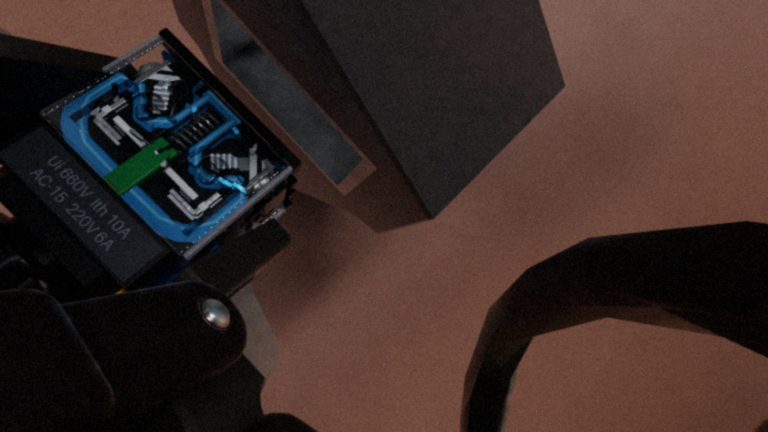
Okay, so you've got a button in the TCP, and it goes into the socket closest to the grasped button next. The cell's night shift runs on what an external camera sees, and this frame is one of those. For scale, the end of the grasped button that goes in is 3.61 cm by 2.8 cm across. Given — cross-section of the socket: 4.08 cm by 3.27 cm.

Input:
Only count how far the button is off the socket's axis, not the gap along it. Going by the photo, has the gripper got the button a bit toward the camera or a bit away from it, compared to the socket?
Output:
A bit away from the camera, 2 mm.
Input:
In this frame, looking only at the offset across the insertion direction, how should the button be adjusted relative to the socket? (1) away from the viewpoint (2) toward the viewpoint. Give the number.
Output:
2
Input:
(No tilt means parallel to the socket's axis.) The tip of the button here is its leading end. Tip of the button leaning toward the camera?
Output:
No
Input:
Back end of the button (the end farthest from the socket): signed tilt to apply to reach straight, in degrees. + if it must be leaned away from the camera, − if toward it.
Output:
8°
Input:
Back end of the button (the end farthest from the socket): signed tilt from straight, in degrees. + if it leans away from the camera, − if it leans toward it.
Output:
-8°
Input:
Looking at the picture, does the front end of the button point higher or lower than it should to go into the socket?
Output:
lower
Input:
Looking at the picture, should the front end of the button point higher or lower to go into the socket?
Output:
higher
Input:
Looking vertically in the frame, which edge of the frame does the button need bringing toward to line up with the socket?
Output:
The bottom edge
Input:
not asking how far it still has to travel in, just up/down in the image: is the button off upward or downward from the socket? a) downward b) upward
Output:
b
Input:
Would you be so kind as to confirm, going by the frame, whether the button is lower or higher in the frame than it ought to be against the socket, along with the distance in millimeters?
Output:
Higher, 2 mm
